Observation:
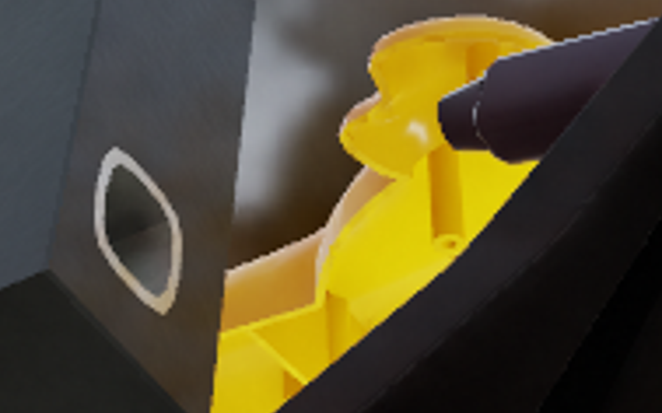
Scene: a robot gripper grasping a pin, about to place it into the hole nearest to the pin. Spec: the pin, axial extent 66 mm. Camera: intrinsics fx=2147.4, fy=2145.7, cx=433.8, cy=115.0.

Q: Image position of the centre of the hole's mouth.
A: (139, 229)
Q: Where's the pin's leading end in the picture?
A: (452, 124)
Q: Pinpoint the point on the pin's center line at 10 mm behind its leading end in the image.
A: (547, 101)
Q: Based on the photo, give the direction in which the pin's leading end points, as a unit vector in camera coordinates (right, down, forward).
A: [-0.85, 0.20, 0.49]
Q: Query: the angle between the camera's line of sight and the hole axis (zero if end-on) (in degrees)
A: 63
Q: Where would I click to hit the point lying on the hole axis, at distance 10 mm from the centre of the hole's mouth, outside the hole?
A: (224, 193)
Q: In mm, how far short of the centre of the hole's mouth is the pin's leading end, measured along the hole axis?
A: 35.5 mm
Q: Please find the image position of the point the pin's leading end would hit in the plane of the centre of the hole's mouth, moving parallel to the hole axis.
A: (132, 258)
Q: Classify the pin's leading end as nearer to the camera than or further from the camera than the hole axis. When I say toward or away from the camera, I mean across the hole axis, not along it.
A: nearer
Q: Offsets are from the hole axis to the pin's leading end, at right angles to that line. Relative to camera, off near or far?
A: Near
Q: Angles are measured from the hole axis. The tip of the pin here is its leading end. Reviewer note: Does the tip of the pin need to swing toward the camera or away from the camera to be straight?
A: The tip needs to swing 11° toward the camera.
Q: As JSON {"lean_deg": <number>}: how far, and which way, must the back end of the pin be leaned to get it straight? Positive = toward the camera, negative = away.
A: {"lean_deg": -11}
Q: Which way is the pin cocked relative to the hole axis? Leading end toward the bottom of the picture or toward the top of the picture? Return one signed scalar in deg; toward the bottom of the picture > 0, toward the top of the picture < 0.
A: -8
